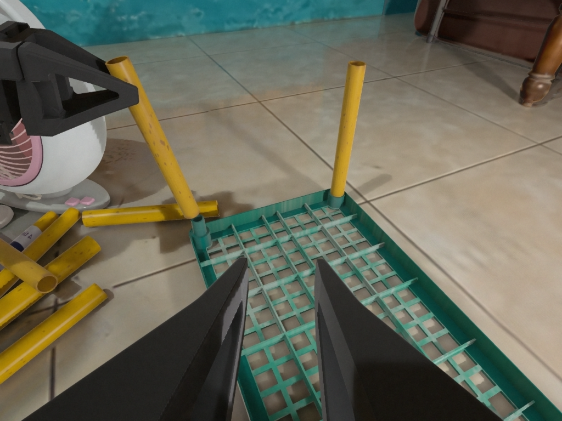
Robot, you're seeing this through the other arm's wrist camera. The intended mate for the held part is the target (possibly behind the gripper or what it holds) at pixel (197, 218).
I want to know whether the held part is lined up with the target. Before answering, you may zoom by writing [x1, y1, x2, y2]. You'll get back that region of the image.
[130, 150, 230, 250]
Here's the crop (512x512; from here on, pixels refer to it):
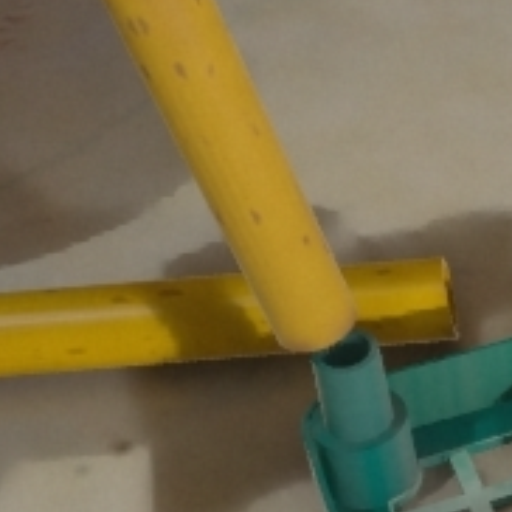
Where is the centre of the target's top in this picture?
(344, 350)
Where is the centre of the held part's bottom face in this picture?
(316, 322)
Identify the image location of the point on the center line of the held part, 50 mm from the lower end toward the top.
(235, 156)
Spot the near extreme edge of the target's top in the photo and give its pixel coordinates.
(349, 372)
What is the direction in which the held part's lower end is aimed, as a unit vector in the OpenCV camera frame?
[0.16, 0.72, 0.68]
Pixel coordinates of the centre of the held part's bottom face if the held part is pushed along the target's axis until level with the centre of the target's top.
(320, 338)
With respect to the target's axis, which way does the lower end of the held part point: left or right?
right
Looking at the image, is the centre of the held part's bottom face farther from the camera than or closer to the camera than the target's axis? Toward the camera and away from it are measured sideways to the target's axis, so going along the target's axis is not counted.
farther
